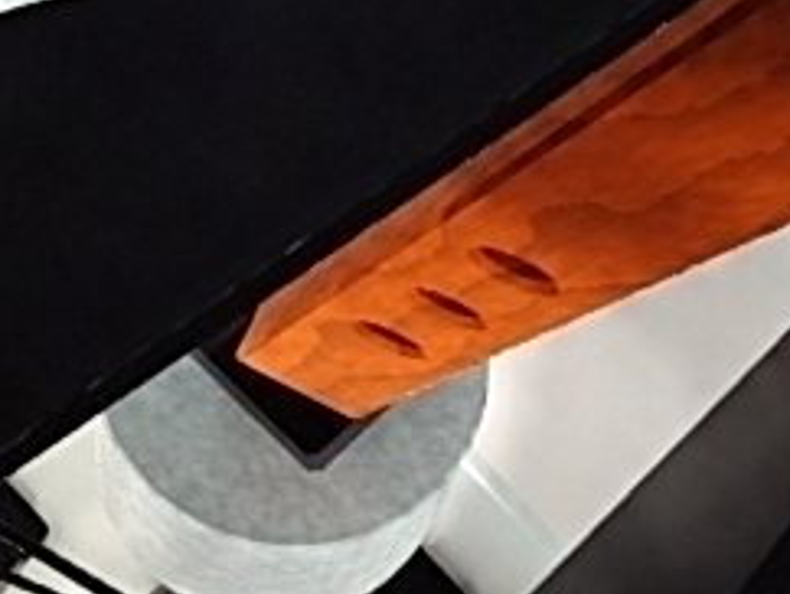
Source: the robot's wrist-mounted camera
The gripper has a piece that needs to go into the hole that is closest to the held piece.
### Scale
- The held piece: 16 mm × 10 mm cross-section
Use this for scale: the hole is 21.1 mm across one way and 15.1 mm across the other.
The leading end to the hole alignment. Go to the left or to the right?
left

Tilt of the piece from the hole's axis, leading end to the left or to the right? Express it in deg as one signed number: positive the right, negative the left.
-10

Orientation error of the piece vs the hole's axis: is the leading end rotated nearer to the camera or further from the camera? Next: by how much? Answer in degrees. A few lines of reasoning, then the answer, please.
Leading end at (313, 352)
50 mm back along its center line: (431, 281)
If it were straight, that would be at (357, 181)
The difference has a component of 73.7 px nearer to the camera
At about 9.8 px/mm, that's 73.7 / 9.8 = 7.5 mm
Its back end leans asin(7.5 / 50) = 9° that way, so its leading end points further from the camera
Final answer: further, 9°

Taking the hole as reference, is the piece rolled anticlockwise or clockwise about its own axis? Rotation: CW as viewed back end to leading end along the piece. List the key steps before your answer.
Across its leading end, its midline runs from (251, 320) to (375, 383)
Matched to the hole, that would run from (266, 300) to (360, 404)
So it's rolled about 21° anticlockwise
Final answer: anticlockwise

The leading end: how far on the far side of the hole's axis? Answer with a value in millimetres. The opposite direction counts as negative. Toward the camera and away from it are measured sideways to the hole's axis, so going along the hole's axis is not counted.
-2.0

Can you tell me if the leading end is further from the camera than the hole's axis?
no
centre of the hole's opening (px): (293, 355)
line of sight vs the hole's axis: 19°
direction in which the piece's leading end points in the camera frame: [-0.28, 0.15, 0.95]
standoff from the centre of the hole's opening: 8.3 mm
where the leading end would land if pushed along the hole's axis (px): (307, 375)
